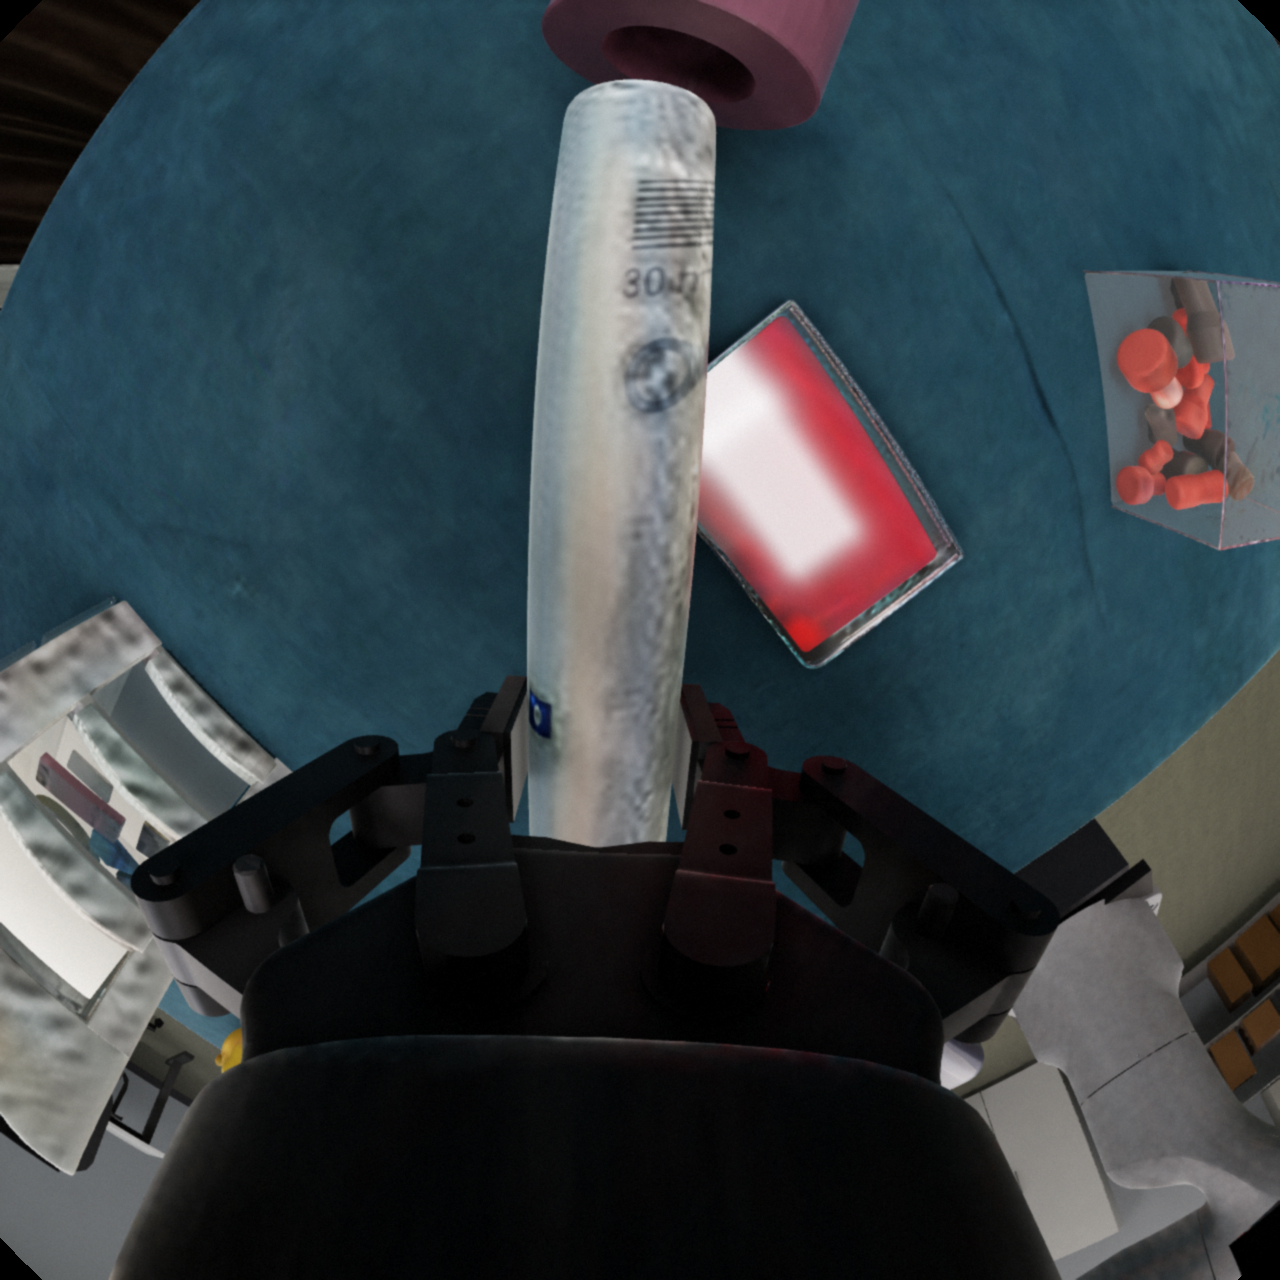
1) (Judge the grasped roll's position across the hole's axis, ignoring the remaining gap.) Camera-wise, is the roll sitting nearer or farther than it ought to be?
farther
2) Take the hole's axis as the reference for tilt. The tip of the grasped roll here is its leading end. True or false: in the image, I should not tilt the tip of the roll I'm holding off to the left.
True
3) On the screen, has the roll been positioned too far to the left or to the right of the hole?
It has been positioned too far to the left.
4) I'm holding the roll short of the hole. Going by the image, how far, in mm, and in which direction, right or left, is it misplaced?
3.8 mm, left
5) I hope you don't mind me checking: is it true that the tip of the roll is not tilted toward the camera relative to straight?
Yes
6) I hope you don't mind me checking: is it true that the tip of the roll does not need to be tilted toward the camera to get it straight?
No
